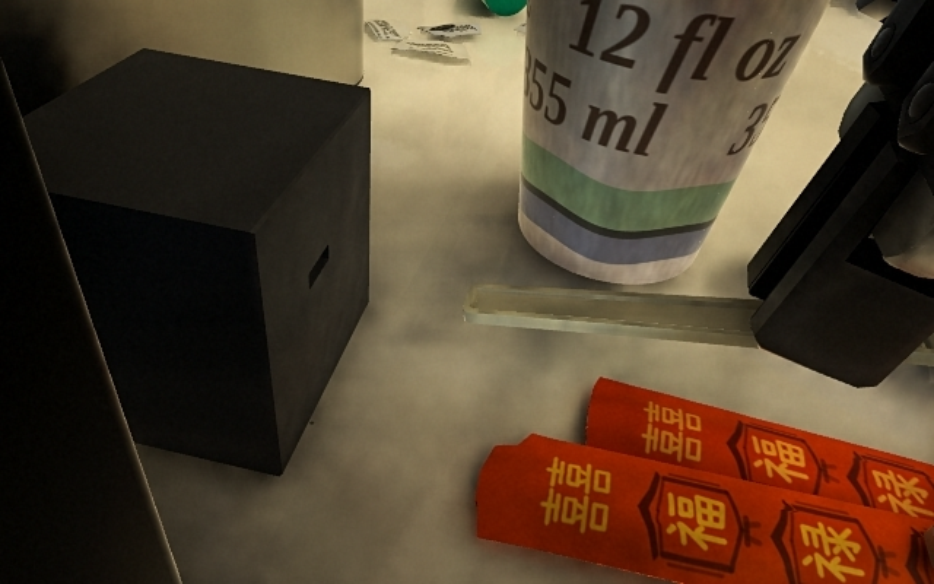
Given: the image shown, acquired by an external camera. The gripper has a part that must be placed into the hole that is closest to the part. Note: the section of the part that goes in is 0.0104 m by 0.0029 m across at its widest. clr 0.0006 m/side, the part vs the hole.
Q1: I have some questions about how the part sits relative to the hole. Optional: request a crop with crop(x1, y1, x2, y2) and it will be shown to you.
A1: crop(240, 40, 680, 480)
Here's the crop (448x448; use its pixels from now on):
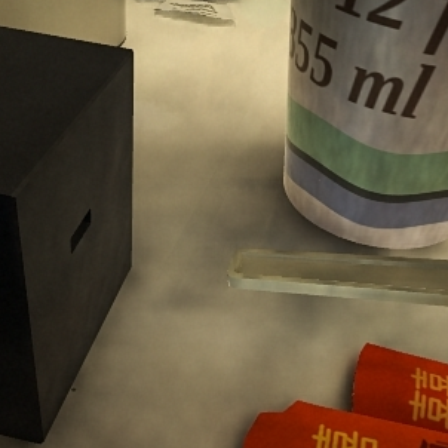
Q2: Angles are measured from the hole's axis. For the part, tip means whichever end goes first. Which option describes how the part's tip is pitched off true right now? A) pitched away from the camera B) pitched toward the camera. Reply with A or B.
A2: A
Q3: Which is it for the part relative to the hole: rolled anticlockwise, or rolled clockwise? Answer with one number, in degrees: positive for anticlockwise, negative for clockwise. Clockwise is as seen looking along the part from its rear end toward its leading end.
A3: 2
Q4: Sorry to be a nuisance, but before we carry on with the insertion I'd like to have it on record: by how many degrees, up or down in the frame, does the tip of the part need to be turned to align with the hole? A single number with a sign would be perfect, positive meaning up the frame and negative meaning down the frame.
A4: +7°
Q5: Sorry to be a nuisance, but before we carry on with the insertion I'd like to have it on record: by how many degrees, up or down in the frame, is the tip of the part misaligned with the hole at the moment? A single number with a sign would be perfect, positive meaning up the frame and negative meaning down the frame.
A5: -7°
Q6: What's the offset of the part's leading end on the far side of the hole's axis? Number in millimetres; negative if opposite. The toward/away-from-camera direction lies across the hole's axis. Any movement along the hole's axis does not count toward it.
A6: -1.2
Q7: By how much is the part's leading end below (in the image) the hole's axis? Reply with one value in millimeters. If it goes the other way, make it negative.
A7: 1.3
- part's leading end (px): (231, 267)
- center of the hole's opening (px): (81, 230)
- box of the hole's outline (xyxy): [70, 207, 91, 254]
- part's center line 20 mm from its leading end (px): (332, 274)
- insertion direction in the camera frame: [-0.98, -0.20, 0.09]
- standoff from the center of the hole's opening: 31.9 mm
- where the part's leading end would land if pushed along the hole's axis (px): (78, 236)
